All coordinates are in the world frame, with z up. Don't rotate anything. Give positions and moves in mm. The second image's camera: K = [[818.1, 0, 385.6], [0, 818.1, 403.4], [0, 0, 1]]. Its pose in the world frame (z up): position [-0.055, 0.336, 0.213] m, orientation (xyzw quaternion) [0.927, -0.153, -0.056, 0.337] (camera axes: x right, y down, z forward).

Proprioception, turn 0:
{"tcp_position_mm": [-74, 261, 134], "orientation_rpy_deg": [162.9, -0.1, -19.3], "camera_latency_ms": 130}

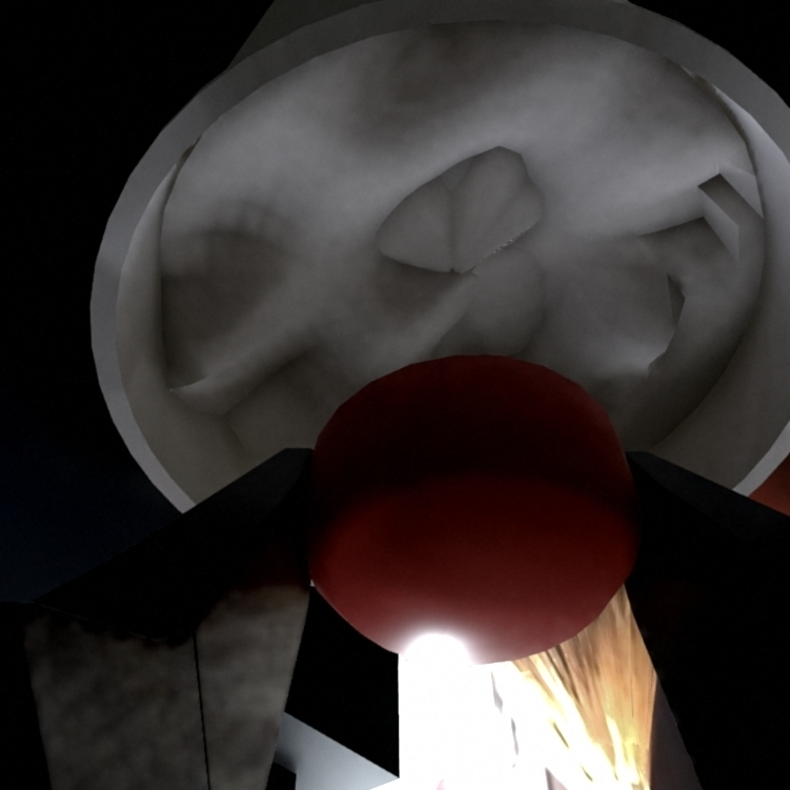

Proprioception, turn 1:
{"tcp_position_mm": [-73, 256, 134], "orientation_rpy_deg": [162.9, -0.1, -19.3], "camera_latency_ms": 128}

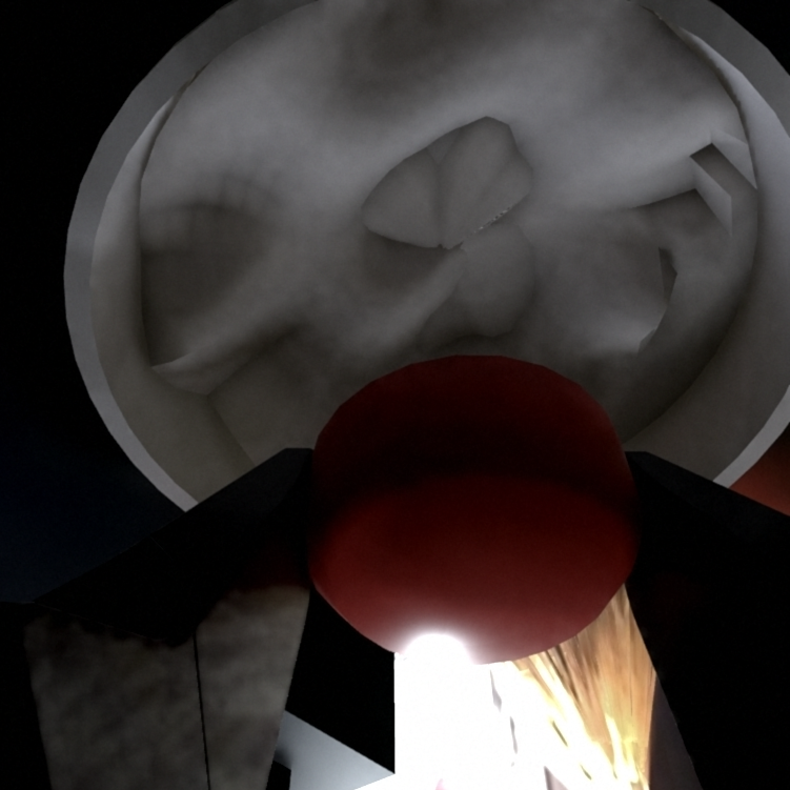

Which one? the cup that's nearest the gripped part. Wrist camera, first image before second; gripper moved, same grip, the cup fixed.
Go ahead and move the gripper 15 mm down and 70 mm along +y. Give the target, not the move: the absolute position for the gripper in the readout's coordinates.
[-73, 326, 119]
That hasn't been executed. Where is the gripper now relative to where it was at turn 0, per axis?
[1, -5, 0]
